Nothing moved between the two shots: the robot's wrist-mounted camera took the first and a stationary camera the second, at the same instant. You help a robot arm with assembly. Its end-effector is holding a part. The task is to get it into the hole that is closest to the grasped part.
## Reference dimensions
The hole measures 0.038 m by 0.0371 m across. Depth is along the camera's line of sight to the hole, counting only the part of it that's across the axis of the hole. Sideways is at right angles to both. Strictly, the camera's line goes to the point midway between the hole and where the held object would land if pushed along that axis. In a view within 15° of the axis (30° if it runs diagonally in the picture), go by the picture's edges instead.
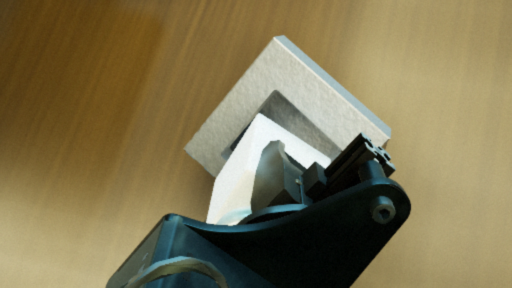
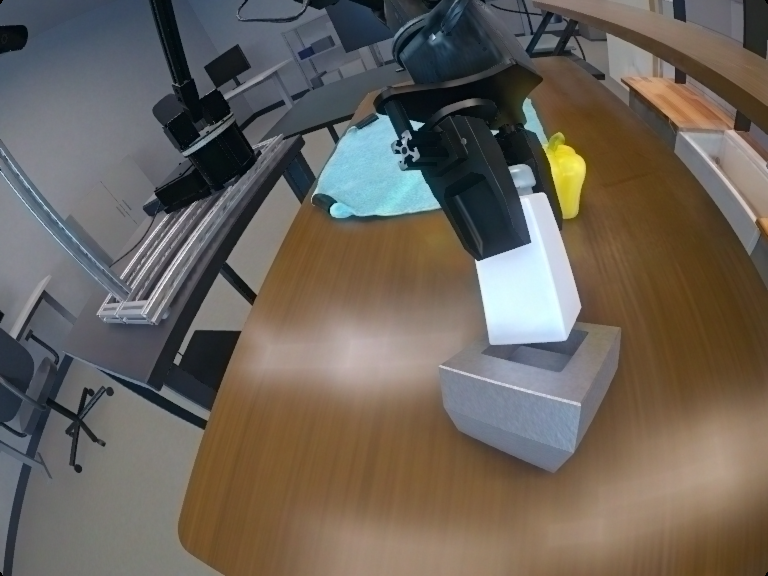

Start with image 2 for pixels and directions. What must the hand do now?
Swing the part's back end 10° right and 3° towards the camera, pivoting on its leading end. Turn it 7° clockwise, as seen from its back end. Shift the part 6.5 mm towards the camera. Then slide it straight in.
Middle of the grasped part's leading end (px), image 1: (272, 170)
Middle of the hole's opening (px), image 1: (280, 153)
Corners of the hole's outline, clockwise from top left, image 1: (275, 88), (345, 150), (284, 215), (218, 156)
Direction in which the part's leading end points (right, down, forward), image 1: [0.08, -0.30, 0.95]
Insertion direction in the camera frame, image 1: [0.23, -0.21, 0.95]
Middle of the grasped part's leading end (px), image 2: (538, 326)
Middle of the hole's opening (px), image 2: (537, 342)
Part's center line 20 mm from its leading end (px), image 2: (528, 283)
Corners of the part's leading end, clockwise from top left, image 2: (517, 315), (582, 307), (566, 341), (488, 347)
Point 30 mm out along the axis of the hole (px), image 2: (534, 274)
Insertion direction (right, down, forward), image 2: [0.19, 0.95, 0.24]
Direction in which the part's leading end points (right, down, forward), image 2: [0.32, 0.94, 0.11]
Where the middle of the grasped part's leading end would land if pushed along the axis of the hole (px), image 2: (538, 336)
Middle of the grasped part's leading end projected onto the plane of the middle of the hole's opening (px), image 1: (274, 167)
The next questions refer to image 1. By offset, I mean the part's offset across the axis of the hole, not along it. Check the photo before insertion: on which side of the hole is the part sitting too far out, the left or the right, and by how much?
The left, 2.2 mm
